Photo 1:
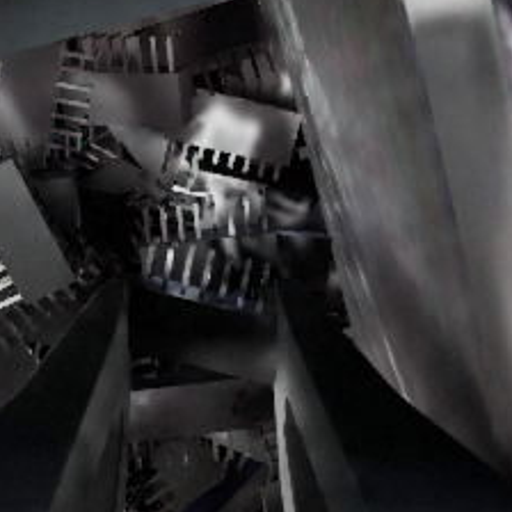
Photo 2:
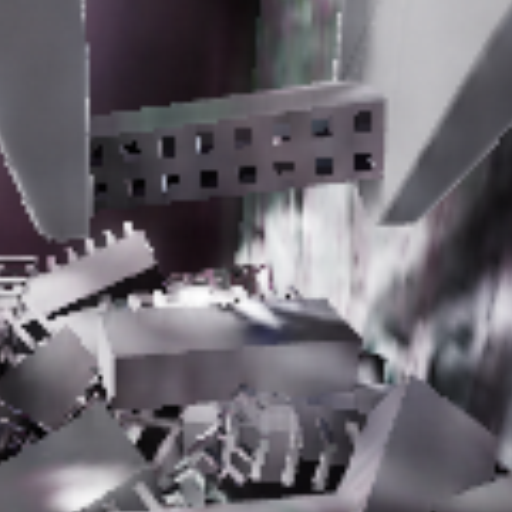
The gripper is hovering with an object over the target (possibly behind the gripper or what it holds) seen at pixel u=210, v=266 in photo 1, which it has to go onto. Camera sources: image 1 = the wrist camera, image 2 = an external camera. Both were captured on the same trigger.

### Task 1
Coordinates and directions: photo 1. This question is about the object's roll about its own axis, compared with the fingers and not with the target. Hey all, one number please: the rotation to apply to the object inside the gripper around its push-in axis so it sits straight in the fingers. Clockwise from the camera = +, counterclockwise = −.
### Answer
-12°
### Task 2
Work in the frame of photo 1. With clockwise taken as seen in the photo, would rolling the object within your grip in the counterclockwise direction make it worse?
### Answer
No
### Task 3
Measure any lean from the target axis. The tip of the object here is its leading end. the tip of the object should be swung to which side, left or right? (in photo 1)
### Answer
left
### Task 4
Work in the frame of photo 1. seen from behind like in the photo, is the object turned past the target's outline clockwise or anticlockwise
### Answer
clockwise
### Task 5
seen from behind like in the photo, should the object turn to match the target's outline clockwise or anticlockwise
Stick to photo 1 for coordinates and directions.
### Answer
anticlockwise
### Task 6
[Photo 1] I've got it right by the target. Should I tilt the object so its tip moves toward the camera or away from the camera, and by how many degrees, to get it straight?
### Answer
Tip toward the camera, 4°
